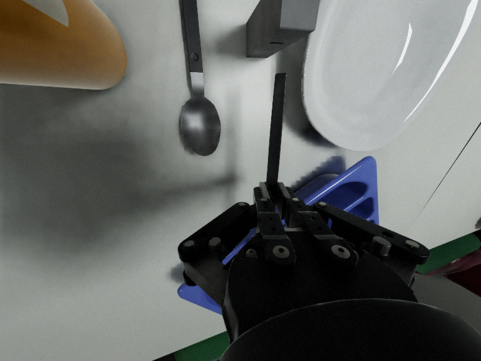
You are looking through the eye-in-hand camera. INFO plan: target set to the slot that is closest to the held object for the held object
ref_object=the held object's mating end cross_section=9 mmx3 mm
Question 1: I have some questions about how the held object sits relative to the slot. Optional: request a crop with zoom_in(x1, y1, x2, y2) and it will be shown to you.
zoom_in(230, 10, 330, 110)
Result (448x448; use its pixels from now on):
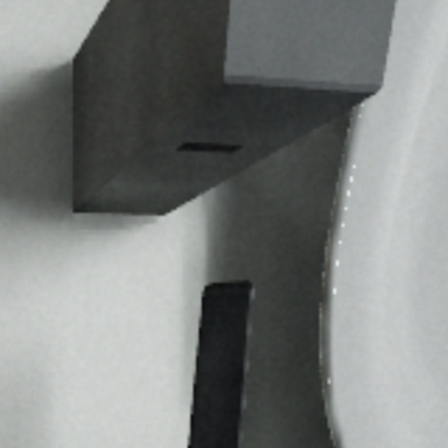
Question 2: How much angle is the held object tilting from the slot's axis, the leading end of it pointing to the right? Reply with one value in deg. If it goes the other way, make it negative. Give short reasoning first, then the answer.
Leading end at (228, 282)
10 mm back along its center line: (223, 349)
If it were straight, that would be at (222, 349)
The difference has a component of 0.3 px to the right
At about 5.77 px/mm, that's 0.3 / 5.77 = 0.1 mm
Its back end leans asin(0.1 / 10) = 1° that way, so its leading end points to the left
Answer: -1
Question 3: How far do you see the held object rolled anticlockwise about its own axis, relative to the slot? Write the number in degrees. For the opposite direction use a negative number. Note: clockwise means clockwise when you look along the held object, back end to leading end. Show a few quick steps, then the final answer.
Across its leading end, its midline runs from (204, 283) to (254, 280)
Matched to the slot, that would run from (205, 281) to (251, 283)
So it's rolled about 30° anticlockwise
Answer: 30
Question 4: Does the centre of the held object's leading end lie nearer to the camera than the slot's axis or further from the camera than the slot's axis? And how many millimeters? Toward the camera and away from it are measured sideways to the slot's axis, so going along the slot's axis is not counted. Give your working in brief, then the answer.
Leading end at (228, 282), slot at (210, 147)
Gap along the axis ≈ 18.5 mm
Pushed straight in, it lands at (241, 142)
Its miss has a component of 3.2 px nearer to the camera
Scale that way ≈ 1.76 px/mm
Offset = 3.2 / 1.76 = 1.8 mm
Answer: Nearer, 1.8 mm
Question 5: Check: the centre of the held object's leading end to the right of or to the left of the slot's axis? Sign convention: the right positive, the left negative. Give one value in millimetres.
4.9
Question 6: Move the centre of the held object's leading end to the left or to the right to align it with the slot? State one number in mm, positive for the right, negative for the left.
-4.9
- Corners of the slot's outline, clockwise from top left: (175, 150), (185, 142), (245, 145), (234, 152)
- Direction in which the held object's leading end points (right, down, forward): [0.00, -0.91, -0.41]
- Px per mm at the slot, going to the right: 6.3
